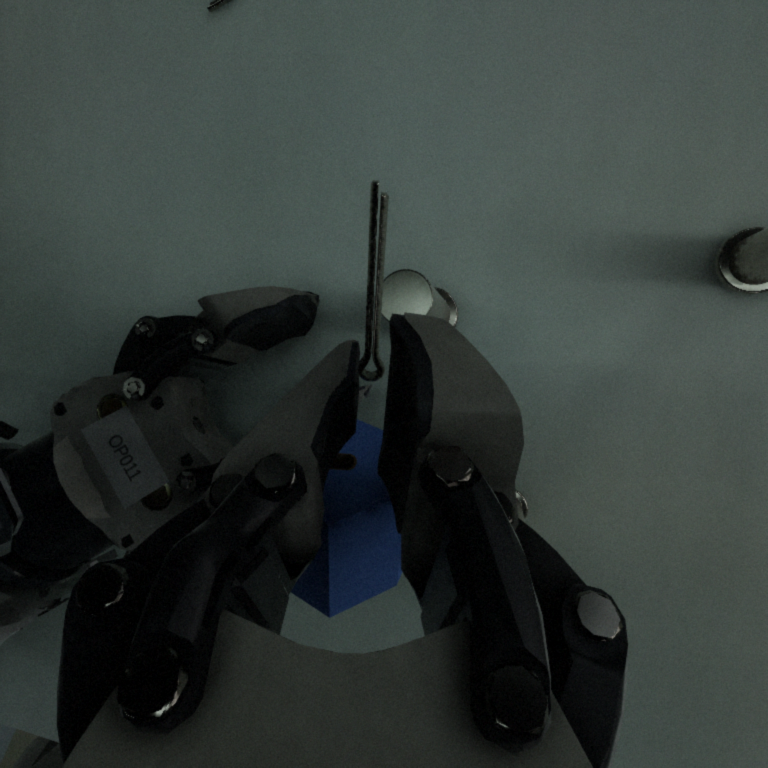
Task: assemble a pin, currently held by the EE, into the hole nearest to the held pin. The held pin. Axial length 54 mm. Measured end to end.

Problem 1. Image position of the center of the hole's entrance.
(337, 461)

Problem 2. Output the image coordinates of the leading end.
(370, 380)

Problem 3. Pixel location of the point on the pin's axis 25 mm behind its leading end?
(374, 301)

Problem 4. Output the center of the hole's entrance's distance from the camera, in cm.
15.2 cm

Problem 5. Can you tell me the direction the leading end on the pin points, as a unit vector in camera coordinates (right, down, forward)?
[-0.06, 0.79, 0.60]

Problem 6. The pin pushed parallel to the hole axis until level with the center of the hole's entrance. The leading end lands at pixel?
(366, 461)

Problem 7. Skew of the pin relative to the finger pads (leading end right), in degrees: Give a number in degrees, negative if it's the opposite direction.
-1

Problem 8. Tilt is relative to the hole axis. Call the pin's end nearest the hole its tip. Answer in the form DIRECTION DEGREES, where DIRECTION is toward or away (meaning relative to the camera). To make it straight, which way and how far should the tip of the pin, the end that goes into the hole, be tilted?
toward 4
